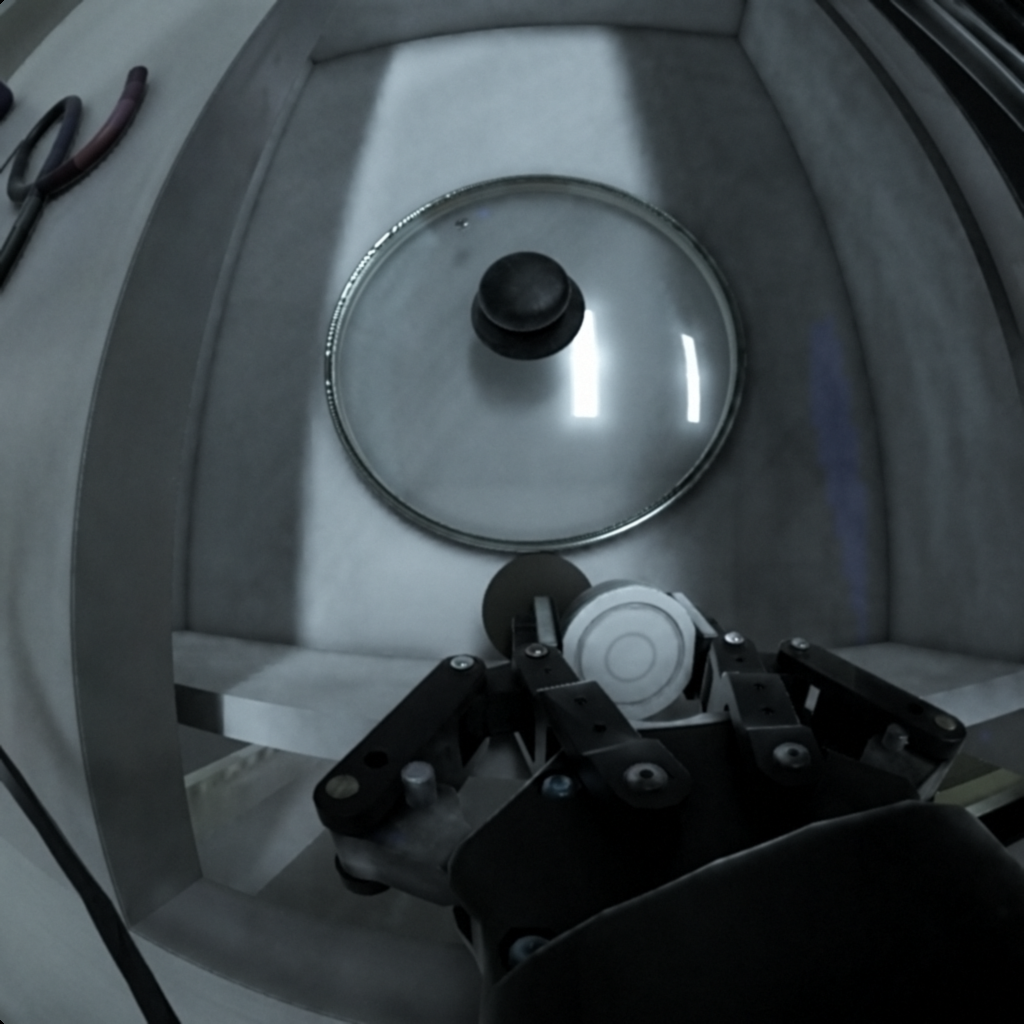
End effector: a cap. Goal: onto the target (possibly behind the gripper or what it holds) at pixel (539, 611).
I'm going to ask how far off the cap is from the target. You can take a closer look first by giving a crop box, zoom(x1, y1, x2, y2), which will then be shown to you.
zoom(360, 400, 820, 860)
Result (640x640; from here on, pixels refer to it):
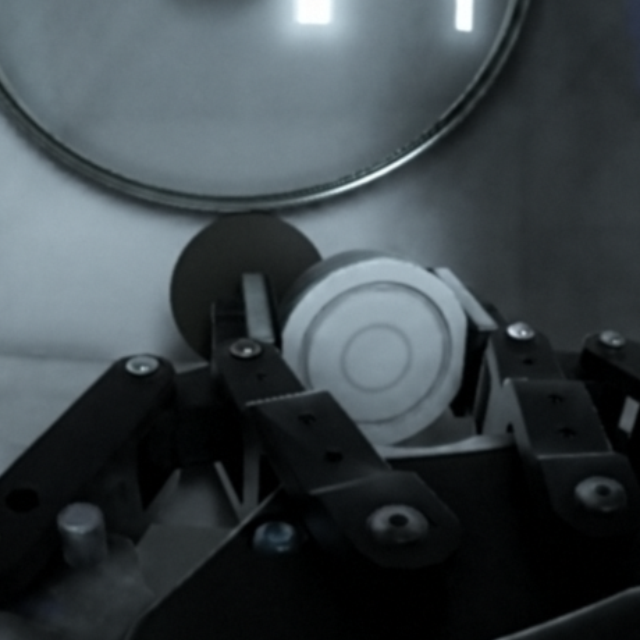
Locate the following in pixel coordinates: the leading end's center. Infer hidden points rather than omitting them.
(362, 339)
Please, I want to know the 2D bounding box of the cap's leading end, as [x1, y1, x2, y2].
[270, 248, 448, 423]
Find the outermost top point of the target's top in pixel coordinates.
(249, 213)
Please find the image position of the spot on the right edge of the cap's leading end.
(449, 332)
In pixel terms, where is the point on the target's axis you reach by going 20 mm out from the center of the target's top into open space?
(245, 300)
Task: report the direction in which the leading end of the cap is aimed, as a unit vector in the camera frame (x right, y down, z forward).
[-0.02, -0.06, 1.00]
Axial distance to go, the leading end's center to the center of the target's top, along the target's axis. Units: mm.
Unclear from nearly end-on: probably 17 to 36 mm. A look from the side would settle it.
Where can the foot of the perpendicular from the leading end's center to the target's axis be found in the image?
(245, 301)
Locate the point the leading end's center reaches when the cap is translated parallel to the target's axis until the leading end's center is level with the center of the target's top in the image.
(352, 327)
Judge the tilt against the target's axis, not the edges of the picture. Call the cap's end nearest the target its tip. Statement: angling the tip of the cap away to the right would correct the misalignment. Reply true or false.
true
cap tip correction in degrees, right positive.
7.1
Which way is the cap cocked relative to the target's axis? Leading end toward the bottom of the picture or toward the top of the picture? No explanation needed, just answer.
up
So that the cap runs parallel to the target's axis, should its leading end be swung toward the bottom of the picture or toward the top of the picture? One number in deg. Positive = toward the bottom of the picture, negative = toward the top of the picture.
+10.7
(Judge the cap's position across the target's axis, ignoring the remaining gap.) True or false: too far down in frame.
True
